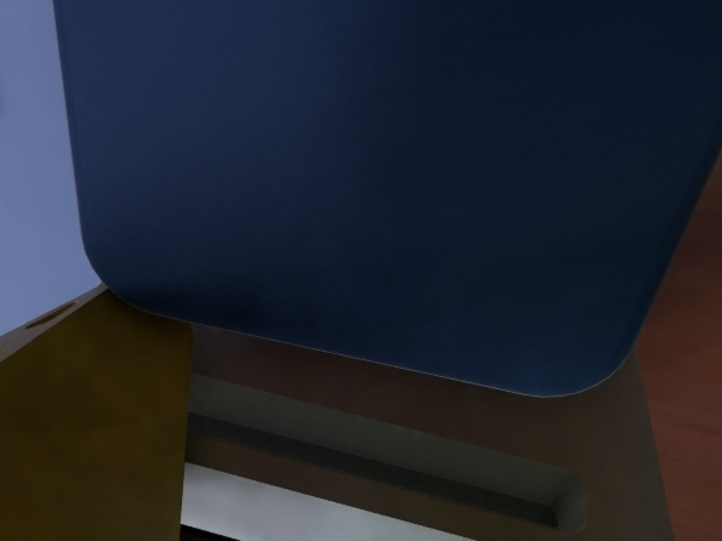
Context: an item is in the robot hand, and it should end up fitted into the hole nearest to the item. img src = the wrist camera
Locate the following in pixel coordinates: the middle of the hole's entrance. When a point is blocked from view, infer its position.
[362, 445]
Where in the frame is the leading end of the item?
[339, 339]
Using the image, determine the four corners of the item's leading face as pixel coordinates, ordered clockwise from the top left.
[153, 279], [553, 363], [561, 411], [120, 314]
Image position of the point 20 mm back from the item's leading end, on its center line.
[356, 214]
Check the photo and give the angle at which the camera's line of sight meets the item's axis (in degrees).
51.8
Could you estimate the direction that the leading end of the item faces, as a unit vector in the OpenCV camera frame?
[-0.12, 0.86, 0.49]
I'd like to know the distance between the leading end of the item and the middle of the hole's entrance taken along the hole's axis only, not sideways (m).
0.0231
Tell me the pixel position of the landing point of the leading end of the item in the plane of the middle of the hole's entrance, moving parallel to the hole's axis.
[326, 426]
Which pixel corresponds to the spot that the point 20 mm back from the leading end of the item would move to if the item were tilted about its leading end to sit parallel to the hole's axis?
[355, 233]
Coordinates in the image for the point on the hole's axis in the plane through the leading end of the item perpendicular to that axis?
[382, 359]
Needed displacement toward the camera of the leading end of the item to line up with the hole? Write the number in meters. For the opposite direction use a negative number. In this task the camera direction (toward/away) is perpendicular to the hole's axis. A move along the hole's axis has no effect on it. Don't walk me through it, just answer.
0.0021
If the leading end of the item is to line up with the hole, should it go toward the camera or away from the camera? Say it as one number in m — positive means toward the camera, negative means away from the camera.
0.0021
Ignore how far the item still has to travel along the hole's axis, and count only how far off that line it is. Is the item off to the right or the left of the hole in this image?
The left
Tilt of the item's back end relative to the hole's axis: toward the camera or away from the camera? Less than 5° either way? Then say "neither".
Away
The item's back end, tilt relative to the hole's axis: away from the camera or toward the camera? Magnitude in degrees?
11.9° away
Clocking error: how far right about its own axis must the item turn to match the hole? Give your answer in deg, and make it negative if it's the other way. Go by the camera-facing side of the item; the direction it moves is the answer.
-0.3
